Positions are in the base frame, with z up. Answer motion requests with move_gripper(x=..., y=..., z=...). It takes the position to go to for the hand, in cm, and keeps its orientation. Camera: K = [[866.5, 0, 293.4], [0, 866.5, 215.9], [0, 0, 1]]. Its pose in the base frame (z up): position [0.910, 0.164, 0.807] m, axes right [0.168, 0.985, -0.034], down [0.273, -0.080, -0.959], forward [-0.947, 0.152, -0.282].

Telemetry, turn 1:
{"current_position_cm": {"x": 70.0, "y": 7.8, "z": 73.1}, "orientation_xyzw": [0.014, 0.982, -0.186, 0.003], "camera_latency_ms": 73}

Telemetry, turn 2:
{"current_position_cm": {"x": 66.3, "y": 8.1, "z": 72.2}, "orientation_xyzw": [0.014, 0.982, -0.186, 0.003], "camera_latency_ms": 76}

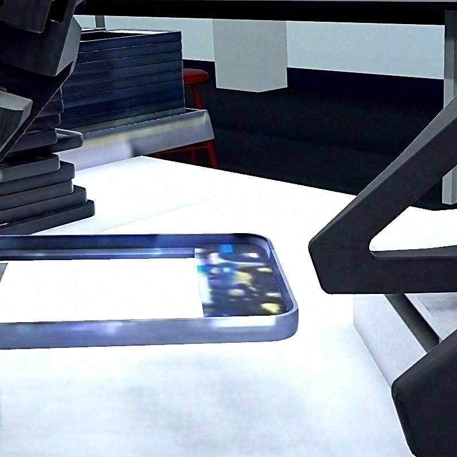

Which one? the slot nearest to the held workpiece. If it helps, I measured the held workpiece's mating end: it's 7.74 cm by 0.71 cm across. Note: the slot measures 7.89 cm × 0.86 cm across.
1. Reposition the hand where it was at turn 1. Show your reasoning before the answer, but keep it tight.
Now at {"x": 66.3, "y": 8.1, "z": 72.2}
Move by {"x": 3.7, "y": -0.3, "z": 0.9}
x: 66.3 + 3.7 = 70.0
y: 8.1 - 0.3 = 7.8
z: 72.2 + 0.9 = 73.1
Final answer: move_gripper(x=70.0, y=7.8, z=73.1)

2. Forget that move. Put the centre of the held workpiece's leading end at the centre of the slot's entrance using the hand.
move_gripper(x=67.4, y=11.3, z=71.7)

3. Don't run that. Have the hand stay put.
move_gripper(x=66.3, y=8.1, z=72.2)
